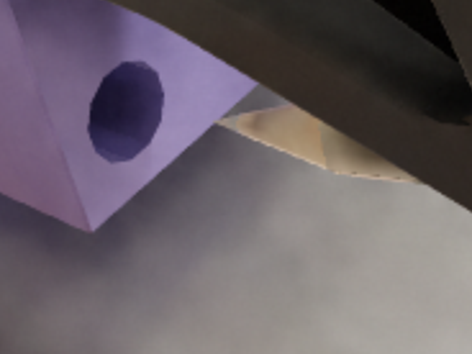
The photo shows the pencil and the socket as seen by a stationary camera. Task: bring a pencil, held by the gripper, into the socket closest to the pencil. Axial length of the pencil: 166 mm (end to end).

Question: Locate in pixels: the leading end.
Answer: (211, 121)
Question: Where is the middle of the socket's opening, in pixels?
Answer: (126, 111)
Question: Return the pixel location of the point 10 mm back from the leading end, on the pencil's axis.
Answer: (292, 128)
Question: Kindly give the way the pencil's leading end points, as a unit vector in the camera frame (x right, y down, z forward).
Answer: [-0.68, 0.01, 0.73]
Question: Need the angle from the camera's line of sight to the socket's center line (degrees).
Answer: 48°
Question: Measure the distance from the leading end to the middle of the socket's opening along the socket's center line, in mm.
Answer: 6 mm
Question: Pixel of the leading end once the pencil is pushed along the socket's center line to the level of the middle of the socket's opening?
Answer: (167, 106)
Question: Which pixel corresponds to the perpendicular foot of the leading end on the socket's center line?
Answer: (170, 127)
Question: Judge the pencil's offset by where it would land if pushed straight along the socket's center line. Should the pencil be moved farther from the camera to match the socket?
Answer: No
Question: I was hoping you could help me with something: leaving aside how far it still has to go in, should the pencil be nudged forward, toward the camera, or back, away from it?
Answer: forward
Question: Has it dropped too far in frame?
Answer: No
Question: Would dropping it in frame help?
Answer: Yes
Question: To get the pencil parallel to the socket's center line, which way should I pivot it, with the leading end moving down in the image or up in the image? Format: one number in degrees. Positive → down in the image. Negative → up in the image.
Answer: -10
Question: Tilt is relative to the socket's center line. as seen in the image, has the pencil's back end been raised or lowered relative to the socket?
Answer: it's been raised.
